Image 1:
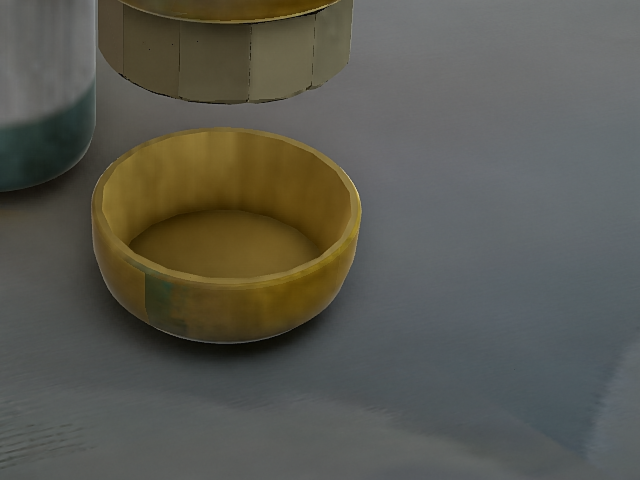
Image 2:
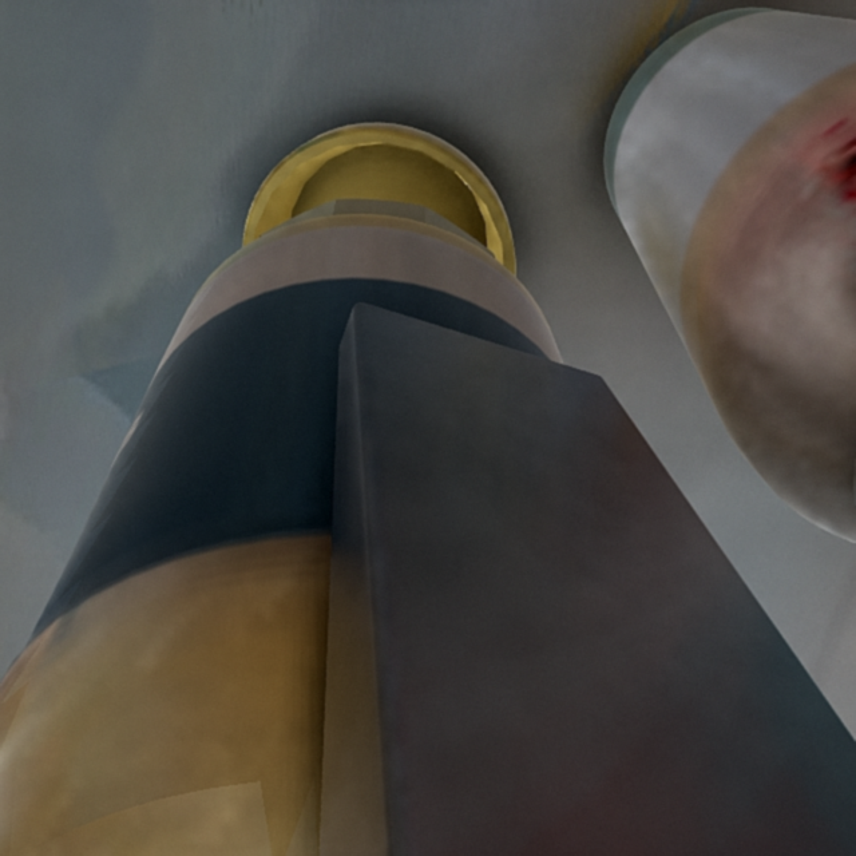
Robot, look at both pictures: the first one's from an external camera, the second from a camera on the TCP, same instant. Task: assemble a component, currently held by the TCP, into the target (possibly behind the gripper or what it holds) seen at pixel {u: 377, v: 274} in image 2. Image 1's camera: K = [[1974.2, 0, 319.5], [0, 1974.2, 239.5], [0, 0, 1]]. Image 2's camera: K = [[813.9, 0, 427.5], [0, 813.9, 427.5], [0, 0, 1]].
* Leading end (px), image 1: x=226, y=51
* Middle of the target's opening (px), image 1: x=227, y=201
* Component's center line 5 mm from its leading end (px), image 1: x=226, y=29
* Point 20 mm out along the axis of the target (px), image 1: x=230, y=128
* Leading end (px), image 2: x=371, y=343
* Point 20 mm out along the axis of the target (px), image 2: x=365, y=306
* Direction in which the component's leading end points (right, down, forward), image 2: [-0.04, -0.54, 0.84]
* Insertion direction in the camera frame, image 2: [0.07, -0.49, 0.87]
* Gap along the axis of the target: 37.7 mm
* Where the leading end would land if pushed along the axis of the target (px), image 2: x=393, y=275
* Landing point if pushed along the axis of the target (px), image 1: x=220, y=193
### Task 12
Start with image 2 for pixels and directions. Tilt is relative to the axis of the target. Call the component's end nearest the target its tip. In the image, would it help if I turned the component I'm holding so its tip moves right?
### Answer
Yes
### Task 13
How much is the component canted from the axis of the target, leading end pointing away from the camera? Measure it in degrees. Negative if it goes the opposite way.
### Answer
-1
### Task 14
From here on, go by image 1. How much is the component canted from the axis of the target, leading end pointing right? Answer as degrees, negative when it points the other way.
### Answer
+1
